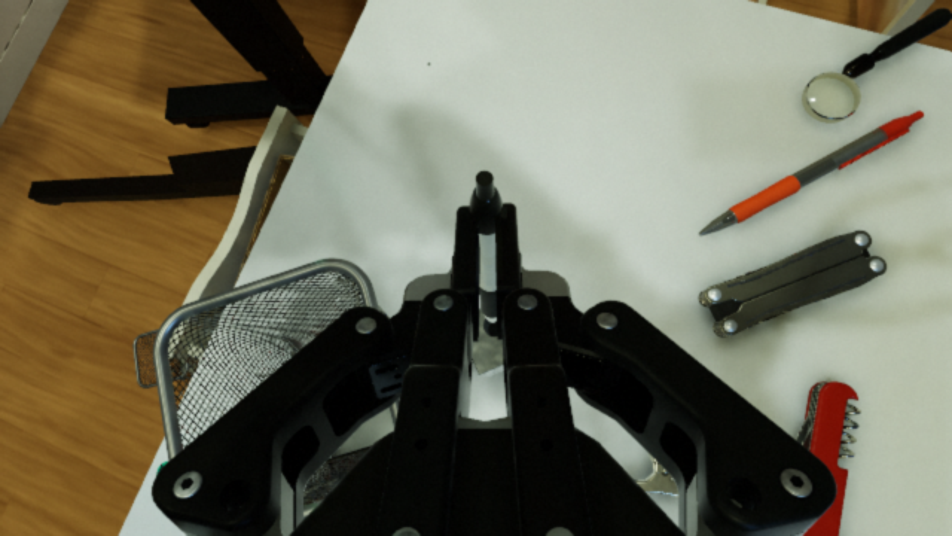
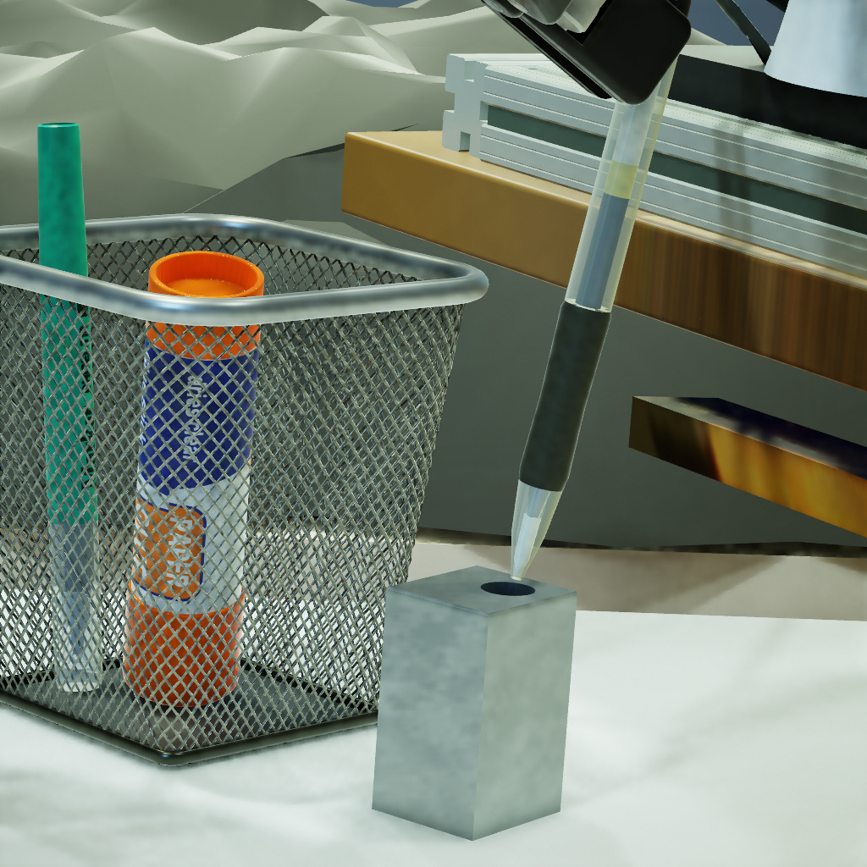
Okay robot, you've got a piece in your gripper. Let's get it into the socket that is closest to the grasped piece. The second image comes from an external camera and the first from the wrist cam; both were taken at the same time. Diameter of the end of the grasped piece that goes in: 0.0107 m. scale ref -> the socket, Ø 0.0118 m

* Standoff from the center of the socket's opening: 0.20 cm
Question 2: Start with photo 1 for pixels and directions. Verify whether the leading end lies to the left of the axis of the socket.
Yes
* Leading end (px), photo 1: (492,320)
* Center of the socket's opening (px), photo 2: (507,588)
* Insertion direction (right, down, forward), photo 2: [-0.07, 0.98, 0.20]
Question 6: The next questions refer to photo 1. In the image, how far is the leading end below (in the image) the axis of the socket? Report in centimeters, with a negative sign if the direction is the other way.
-0.23
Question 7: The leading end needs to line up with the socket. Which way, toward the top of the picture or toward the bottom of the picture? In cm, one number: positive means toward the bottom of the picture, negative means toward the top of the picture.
0.23
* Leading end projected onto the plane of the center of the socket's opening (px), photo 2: (515,587)
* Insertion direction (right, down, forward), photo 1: [0.13, 0.20, 0.97]
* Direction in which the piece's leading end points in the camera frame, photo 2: [-0.24, 0.95, 0.20]
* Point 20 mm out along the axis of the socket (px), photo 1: (490,321)
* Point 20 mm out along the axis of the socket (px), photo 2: (514,498)
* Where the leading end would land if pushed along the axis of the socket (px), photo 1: (493,320)
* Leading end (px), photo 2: (516,578)
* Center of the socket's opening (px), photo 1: (494,325)
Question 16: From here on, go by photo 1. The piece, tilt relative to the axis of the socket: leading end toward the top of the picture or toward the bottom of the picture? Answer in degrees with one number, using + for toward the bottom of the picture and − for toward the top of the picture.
9.0
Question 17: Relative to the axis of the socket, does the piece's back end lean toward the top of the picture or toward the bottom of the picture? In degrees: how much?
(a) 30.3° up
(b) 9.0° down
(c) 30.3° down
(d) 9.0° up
d
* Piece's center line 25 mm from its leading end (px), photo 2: (545,468)
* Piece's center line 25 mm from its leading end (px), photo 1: (492,306)
